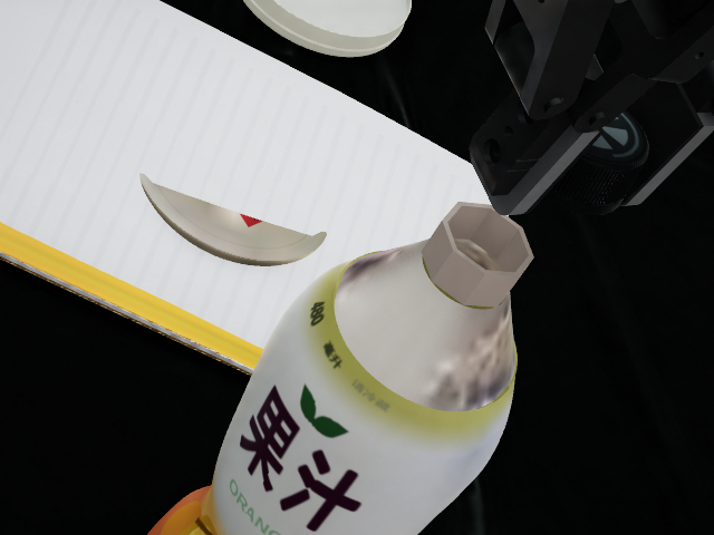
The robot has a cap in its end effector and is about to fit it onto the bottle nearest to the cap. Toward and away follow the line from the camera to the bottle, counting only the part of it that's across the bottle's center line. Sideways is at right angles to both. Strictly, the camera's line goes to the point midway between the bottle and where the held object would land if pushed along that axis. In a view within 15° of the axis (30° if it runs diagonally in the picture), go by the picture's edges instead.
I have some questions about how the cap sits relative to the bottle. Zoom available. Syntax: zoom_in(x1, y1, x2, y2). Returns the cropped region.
zoom_in(380, 30, 680, 330)
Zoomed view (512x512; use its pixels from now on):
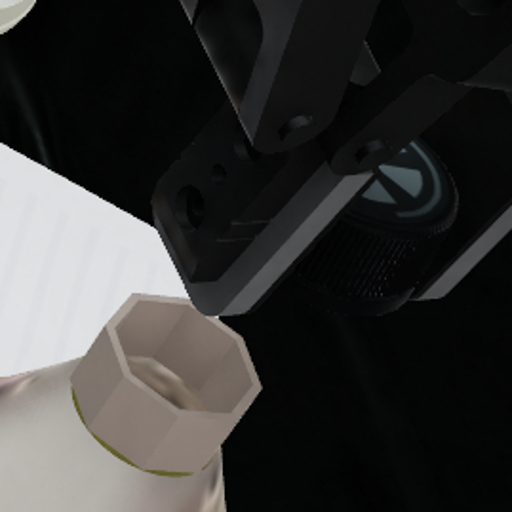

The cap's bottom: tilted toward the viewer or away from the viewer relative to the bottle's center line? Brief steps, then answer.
If it were straight, the cap would be seen about 54° from end-on
It's seen about 58° from end-on
Its back end leans 58 - 54 = 4° away from the viewer, so its bottom points toward the viewer
Final answer: Toward

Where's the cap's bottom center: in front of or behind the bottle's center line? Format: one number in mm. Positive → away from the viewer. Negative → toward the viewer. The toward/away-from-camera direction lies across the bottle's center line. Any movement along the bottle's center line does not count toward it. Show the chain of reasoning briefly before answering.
Bottom at [314, 242], bottle at [184, 356]
Gap along the axis ≈ 26.3 mm
Pushed straight on, it lands at [232, 358]
Its miss has a component of 25.1 px away from the viewer
Scale that way ≈ 4.18 px/mm
Offset = 25.1 / 4.18 = 6.0 mm
Final answer: 6.0

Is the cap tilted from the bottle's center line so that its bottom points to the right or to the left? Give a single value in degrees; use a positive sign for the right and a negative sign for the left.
4
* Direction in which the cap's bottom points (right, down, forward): [-0.37, 0.71, 0.60]
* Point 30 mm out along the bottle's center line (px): [277, 221]
